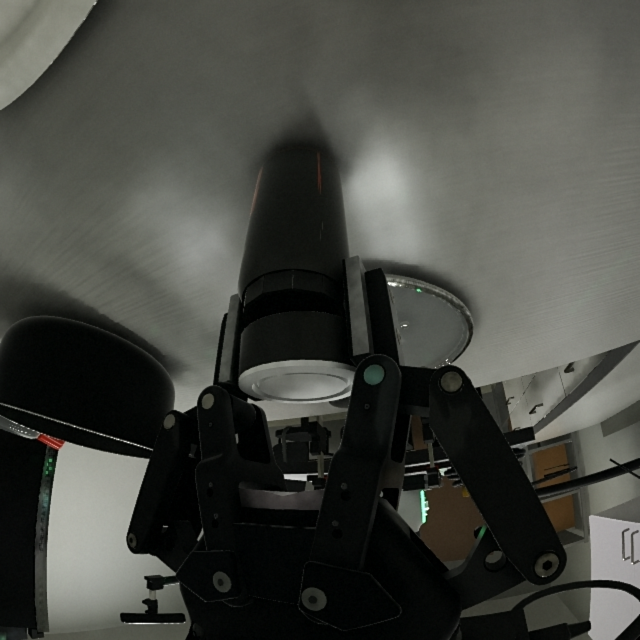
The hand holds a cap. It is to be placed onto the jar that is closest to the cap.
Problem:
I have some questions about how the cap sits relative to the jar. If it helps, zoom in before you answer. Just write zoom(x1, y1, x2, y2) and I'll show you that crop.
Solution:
zoom(200, 180, 430, 410)
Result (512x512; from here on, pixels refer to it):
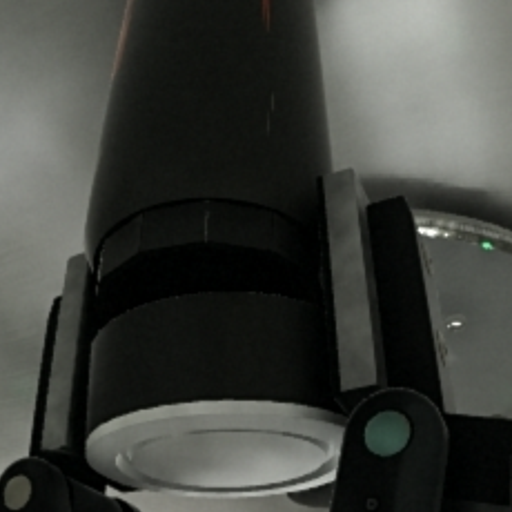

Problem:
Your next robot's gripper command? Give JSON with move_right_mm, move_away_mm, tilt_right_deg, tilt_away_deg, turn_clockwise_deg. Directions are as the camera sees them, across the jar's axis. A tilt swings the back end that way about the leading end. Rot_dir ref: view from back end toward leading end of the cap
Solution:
{"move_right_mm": -2.6, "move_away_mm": -5.0, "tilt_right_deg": -1, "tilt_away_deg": -3, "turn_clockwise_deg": 0}
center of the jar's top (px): (210, 311)
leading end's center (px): (226, 358)
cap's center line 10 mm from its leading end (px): (227, 420)
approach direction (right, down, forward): [-0.02, -0.86, 0.52]
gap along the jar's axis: 5 mm
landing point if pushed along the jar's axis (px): (226, 328)
